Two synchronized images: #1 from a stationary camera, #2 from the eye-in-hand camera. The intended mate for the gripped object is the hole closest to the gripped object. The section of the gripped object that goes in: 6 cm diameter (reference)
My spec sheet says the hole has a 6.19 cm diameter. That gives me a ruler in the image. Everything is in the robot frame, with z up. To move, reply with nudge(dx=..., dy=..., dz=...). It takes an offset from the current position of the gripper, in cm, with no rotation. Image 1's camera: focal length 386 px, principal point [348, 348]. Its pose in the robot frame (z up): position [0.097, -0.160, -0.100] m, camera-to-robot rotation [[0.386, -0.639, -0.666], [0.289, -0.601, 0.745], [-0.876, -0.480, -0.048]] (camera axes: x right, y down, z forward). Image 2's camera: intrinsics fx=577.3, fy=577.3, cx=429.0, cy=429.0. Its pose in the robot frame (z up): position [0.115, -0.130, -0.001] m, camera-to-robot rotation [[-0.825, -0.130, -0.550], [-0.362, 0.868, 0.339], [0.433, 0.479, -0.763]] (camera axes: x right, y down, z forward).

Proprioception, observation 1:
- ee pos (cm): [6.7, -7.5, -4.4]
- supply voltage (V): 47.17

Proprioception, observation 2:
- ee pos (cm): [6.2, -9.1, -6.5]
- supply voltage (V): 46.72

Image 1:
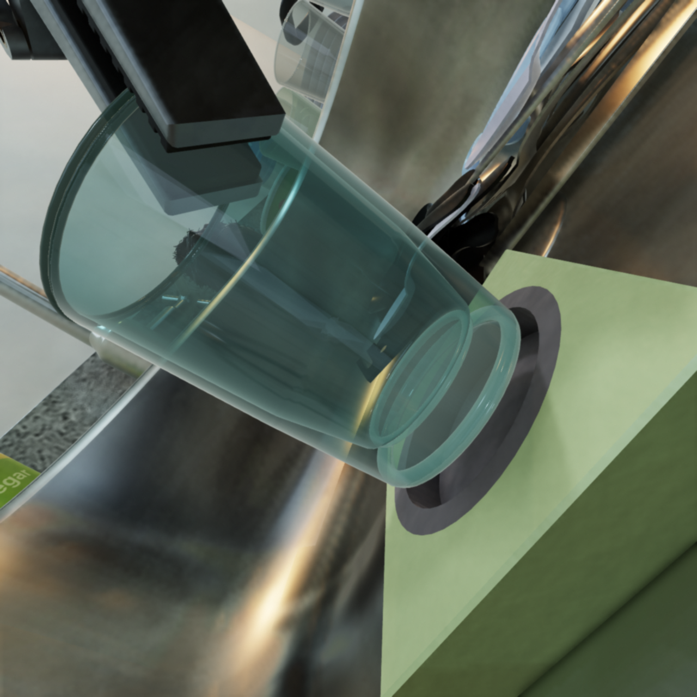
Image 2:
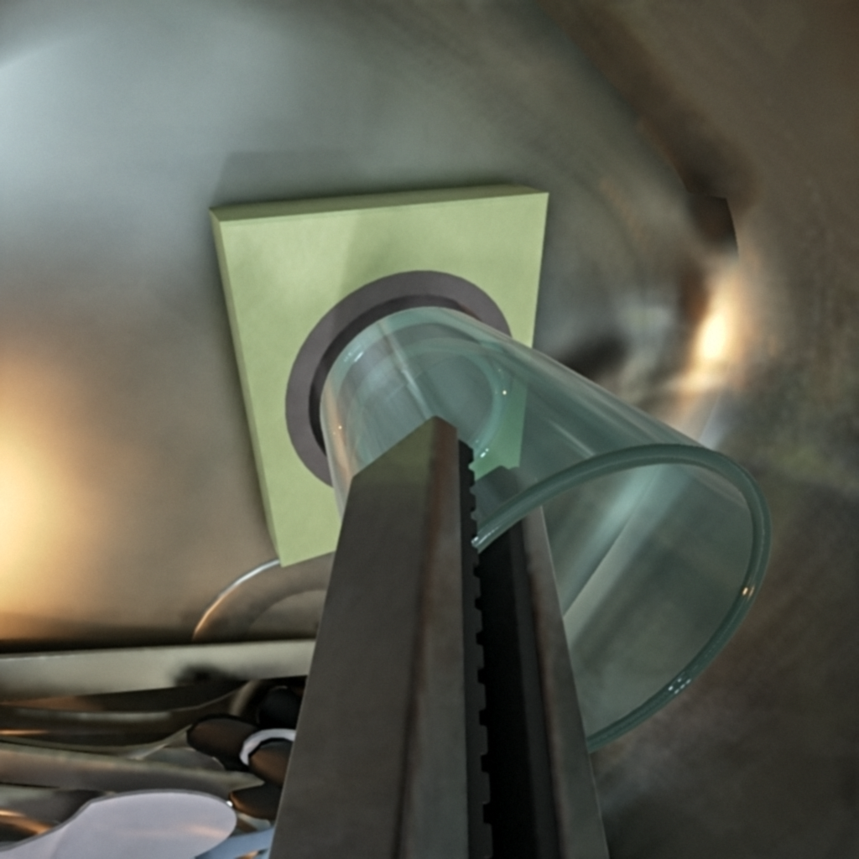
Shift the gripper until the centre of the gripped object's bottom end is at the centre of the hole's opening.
nudge(dx=0.0, dy=0.0, dz=-0.5)

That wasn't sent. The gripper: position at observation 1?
[6.7, -7.5, -4.4]

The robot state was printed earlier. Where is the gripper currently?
[6.2, -9.1, -6.5]
